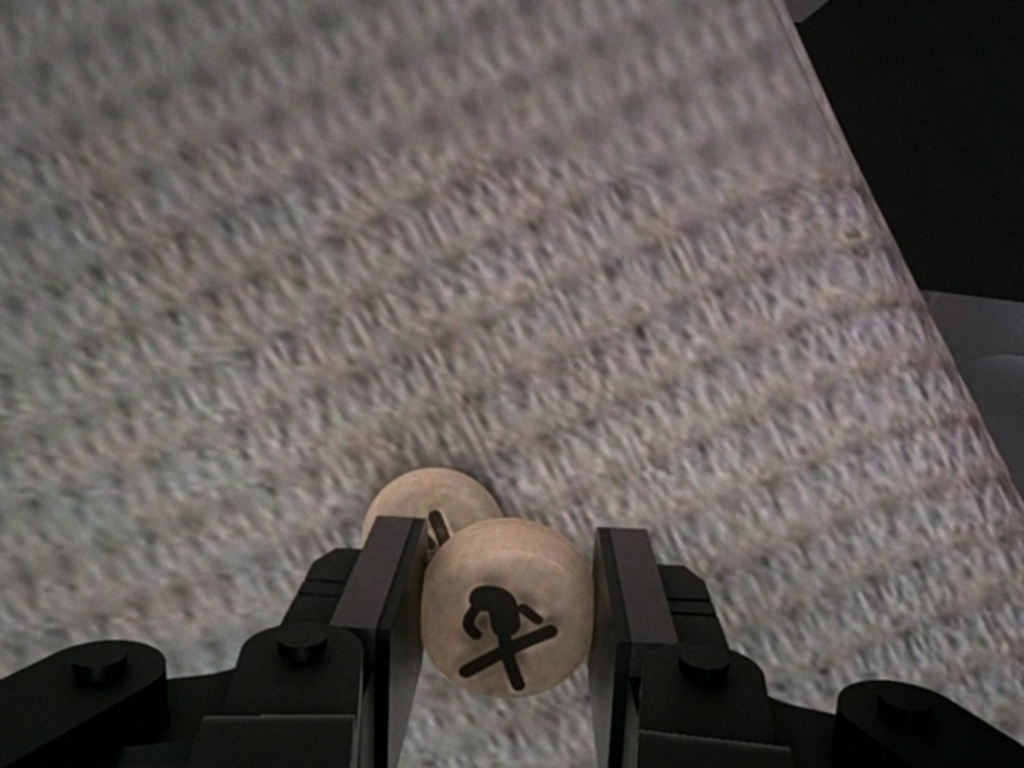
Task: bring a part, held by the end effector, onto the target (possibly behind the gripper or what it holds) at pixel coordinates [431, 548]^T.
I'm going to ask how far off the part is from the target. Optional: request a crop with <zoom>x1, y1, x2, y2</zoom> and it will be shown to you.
<zoom>280, 308, 740, 768</zoom>
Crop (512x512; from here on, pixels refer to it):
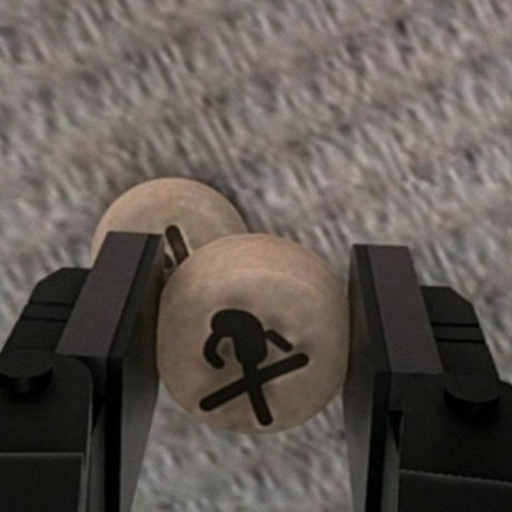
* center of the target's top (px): (168, 267)
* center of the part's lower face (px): (254, 310)
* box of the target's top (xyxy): [91, 191, 245, 341]
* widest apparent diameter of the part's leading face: 185 px
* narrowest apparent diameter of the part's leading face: 159 px
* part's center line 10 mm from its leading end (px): (252, 355)
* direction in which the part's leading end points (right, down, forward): [0.03, -0.37, 0.93]
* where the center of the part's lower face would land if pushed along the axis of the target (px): (259, 251)
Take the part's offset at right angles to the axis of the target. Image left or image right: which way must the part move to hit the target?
Image left
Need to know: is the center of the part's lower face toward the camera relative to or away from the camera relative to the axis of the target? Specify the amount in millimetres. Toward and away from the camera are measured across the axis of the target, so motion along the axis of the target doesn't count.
toward, 5.2 mm
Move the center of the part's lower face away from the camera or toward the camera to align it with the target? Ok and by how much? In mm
away, 5.2 mm
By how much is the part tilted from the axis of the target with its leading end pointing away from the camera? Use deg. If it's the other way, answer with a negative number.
-15
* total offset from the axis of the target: 14.0 mm
